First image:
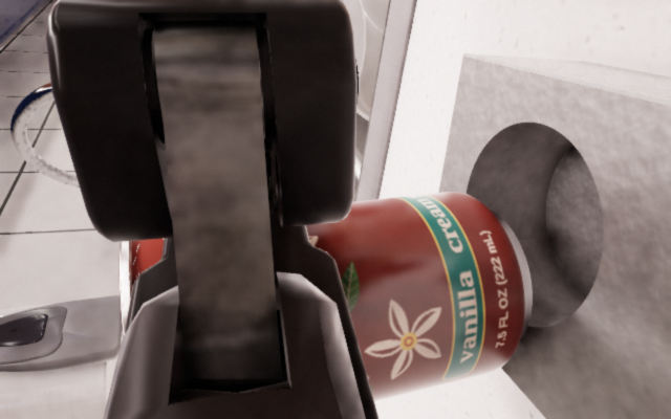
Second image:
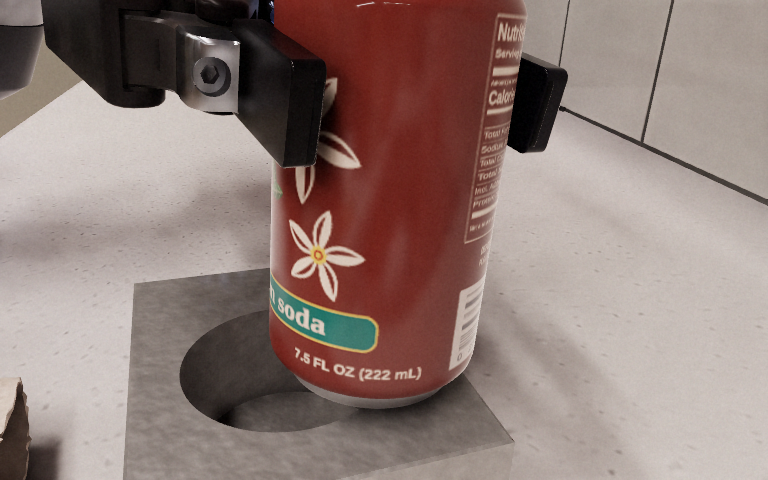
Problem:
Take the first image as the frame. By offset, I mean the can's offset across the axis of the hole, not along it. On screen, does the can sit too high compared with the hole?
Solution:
No

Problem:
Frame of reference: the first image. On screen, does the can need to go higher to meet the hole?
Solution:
Yes

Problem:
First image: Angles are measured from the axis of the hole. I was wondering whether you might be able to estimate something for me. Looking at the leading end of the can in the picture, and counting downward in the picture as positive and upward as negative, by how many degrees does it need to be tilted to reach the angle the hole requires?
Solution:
+4°

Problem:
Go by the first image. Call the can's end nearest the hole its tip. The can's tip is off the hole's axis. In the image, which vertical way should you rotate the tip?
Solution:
Down

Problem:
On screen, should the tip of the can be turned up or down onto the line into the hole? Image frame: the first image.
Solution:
down

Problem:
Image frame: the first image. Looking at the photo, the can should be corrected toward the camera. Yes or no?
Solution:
Yes

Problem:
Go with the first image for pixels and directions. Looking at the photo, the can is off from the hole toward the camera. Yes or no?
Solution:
No

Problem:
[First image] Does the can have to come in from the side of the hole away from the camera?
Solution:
Yes
